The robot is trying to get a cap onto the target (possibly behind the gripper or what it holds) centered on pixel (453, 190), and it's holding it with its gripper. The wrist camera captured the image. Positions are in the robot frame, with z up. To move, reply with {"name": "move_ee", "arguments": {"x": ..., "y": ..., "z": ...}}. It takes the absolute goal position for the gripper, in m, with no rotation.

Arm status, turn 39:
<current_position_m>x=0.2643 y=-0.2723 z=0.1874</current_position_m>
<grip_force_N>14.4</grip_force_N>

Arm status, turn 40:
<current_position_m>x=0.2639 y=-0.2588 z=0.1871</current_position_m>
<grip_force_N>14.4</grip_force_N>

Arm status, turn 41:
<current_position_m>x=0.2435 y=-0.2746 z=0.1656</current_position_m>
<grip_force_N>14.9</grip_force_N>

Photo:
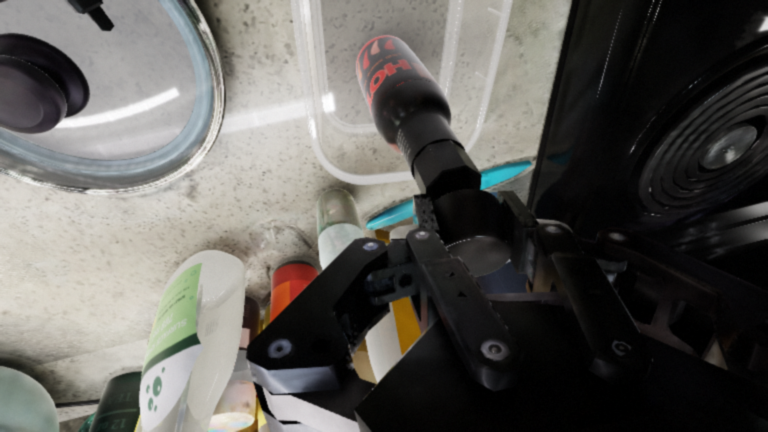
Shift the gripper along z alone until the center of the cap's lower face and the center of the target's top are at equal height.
{"name": "move_ee", "arguments": {"x": 0.2435, "y": -0.2746, "z": 0.1561}}
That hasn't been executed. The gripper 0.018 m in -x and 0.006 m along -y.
{"name": "move_ee", "arguments": {"x": 0.2255, "y": -0.2806, "z": 0.1656}}
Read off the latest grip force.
14.9 N
